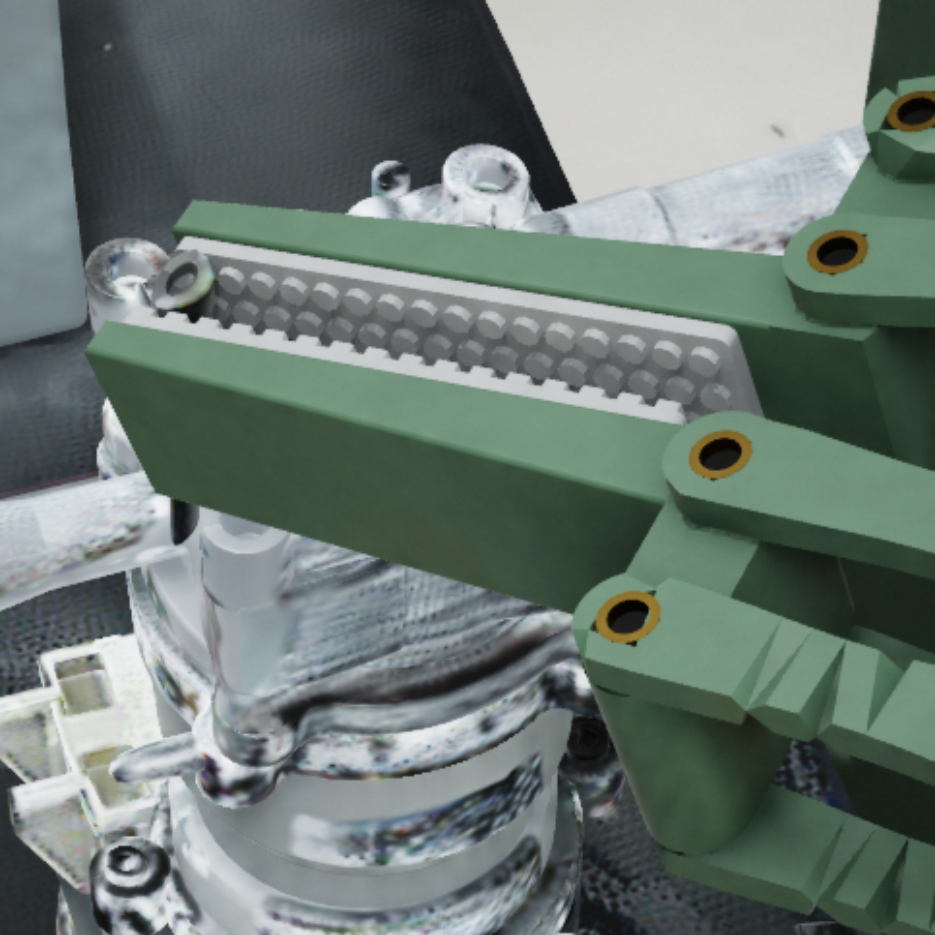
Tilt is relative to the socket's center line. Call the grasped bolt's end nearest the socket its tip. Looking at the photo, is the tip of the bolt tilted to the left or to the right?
To the left.
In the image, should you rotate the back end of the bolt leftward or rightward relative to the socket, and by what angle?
Leftward, 2°
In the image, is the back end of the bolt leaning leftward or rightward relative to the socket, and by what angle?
Rightward, 2°
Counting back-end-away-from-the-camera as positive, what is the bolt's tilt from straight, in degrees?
-7 degrees
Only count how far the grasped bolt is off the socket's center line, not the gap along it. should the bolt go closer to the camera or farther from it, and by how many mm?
farther from the camera, 8.8 mm
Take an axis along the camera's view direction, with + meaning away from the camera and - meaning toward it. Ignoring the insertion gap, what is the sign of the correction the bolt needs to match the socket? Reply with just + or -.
+
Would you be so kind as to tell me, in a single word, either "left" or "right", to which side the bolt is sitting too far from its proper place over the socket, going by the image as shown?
left
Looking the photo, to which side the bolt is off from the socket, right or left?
Left
